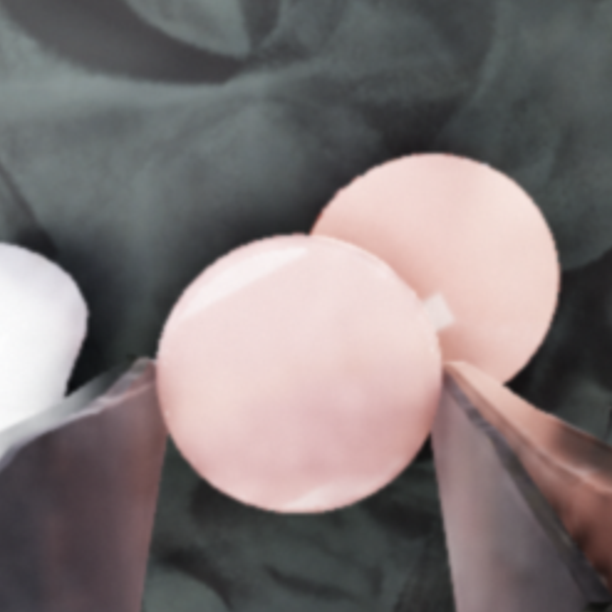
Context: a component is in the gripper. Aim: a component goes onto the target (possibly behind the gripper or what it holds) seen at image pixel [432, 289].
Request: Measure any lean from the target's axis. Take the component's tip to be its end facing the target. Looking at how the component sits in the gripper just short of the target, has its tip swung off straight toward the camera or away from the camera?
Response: Its tip has swung 6° away from the camera.
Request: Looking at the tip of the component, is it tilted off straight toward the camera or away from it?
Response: Away
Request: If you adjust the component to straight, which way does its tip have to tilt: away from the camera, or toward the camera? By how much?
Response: Toward the camera, 6 degrees
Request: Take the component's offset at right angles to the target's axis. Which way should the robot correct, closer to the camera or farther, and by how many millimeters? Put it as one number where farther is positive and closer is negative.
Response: -7.3 mm
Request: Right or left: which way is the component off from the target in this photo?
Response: It's off to the left.
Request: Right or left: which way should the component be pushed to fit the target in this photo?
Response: It should be pushed to the right.
